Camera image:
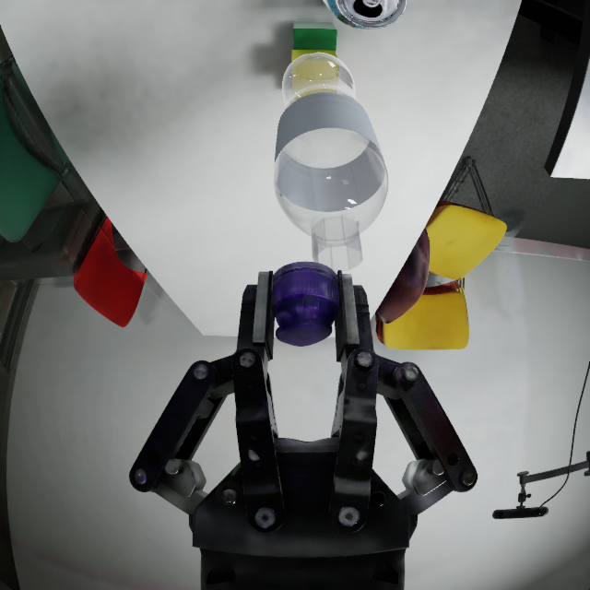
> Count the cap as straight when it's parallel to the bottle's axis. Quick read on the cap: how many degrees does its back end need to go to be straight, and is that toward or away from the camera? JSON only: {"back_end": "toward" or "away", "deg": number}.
{"back_end": "away", "deg": 6}

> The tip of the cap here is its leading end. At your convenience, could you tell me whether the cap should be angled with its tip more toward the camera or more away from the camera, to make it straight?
Toward

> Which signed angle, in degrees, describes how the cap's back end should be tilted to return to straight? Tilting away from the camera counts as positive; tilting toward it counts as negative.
+6°

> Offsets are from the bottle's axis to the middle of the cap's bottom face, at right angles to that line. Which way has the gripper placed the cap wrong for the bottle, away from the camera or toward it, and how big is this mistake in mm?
Toward the camera, 3 mm.

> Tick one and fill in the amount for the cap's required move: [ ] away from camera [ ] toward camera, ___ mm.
Away from camera, 3 mm

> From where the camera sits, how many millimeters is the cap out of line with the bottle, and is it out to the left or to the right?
17 mm, to the left

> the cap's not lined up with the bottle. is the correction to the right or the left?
to the right
